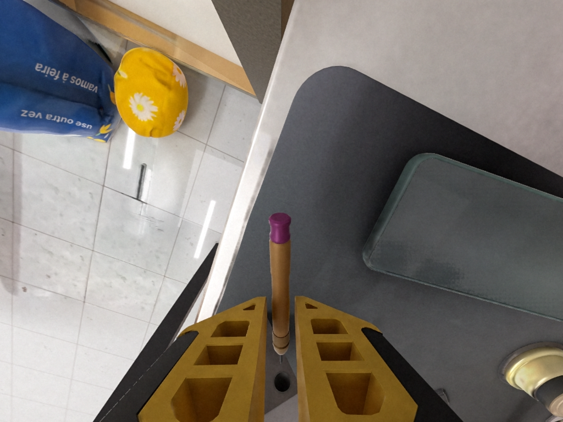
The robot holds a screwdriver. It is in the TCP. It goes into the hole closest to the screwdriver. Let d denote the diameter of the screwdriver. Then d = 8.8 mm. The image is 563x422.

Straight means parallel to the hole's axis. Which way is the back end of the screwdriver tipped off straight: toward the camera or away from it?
The back end is tipped toward the camera.
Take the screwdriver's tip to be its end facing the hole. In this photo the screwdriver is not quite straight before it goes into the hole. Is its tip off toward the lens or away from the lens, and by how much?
Away from the lens, 8°
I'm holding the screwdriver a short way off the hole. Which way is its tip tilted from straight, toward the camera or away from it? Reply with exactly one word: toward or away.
away
